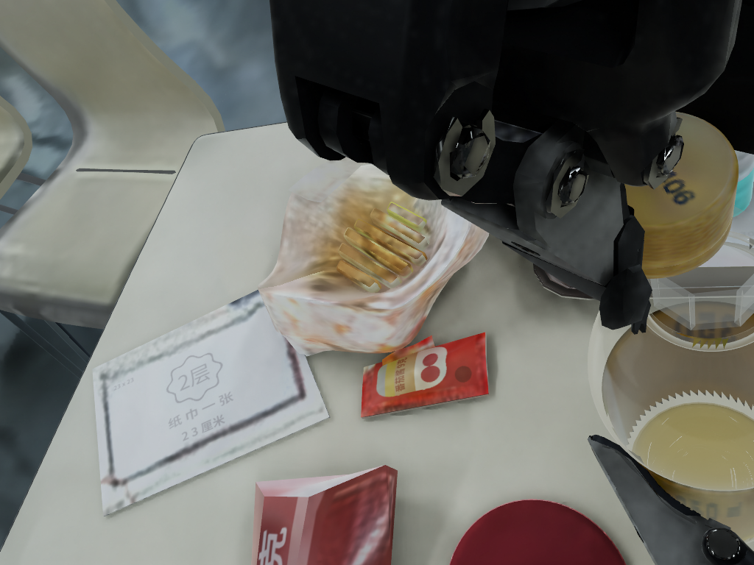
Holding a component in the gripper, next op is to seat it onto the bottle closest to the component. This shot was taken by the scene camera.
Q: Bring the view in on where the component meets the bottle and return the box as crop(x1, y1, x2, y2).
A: crop(434, 60, 754, 380)
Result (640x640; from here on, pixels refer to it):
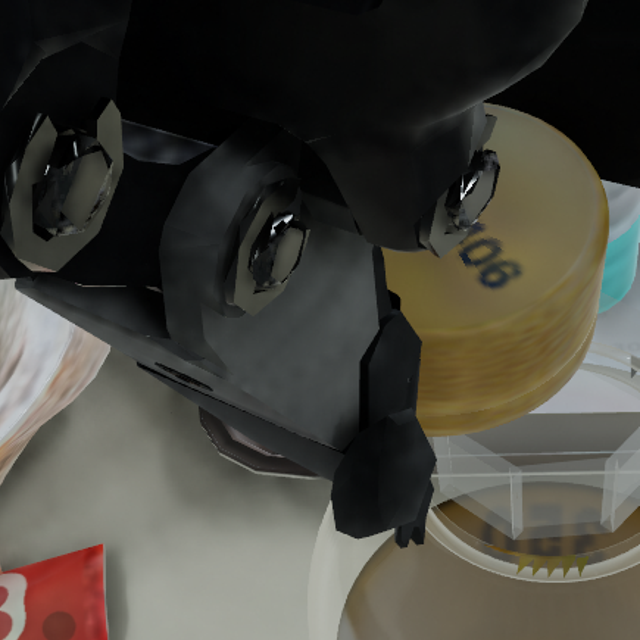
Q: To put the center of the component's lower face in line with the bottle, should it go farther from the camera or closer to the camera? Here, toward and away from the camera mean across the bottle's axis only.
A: Closer
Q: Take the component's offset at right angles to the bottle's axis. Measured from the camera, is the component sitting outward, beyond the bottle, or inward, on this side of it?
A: Outward
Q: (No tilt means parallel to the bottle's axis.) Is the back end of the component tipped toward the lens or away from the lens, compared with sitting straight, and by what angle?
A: Toward the lens, 2°
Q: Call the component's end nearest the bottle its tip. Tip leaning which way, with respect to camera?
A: Away from the camera.
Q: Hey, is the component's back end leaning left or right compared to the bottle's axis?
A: Right
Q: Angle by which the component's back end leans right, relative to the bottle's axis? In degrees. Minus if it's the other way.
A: 3
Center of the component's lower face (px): (435, 315)
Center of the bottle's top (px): (548, 377)
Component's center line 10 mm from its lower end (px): (435, 257)
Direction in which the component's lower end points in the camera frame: [0.34, 0.48, 0.81]
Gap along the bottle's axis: 4 mm
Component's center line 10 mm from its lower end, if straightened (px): (429, 255)
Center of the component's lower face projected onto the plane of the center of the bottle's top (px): (437, 337)
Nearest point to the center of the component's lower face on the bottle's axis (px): (549, 355)
